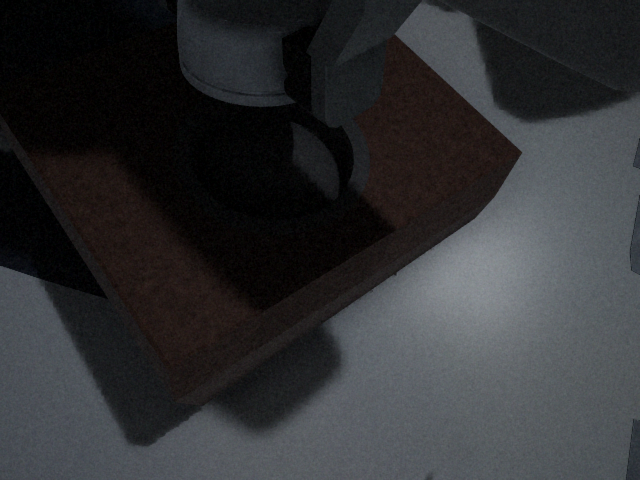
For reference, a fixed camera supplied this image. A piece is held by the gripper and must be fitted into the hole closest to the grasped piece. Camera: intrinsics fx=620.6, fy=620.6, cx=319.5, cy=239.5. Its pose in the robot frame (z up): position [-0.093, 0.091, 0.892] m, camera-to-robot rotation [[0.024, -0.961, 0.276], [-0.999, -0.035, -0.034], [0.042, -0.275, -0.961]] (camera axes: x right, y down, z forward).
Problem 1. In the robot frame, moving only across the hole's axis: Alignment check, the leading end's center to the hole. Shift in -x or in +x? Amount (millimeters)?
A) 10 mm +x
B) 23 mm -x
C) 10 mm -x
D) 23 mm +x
C

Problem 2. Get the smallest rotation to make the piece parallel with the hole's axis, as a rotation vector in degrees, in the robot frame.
[3, -11, -2]

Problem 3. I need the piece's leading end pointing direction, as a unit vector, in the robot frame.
[-0.46, 0.02, -0.89]

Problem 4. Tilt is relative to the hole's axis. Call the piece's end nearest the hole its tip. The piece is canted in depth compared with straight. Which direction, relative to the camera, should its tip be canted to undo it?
Away from the camera

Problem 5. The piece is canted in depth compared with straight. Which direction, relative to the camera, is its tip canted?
Toward the camera

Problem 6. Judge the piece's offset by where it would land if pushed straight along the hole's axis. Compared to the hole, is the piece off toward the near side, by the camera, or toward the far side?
Toward the far side, 11 mm.

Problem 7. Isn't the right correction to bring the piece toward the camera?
Yes

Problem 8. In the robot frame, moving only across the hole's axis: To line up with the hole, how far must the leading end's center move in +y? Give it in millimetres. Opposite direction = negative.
-6

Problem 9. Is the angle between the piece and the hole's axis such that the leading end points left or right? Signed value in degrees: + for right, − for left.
3

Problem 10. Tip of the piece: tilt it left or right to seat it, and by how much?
Left by 3°

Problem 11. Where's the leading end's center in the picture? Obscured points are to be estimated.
(259, 62)

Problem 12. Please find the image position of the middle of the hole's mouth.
(273, 151)

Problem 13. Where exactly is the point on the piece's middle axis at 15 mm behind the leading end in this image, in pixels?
(259, 7)

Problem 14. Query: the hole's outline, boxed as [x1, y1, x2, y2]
[189, 92, 353, 219]

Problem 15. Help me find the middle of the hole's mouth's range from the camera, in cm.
17.6 cm

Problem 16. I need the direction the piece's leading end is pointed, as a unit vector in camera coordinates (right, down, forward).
[-0.07, 0.69, 0.72]

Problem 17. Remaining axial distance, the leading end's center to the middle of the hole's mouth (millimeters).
22 mm

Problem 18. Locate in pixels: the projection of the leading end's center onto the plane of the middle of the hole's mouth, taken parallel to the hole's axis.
(255, 120)

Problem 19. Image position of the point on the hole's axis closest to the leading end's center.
(279, 95)
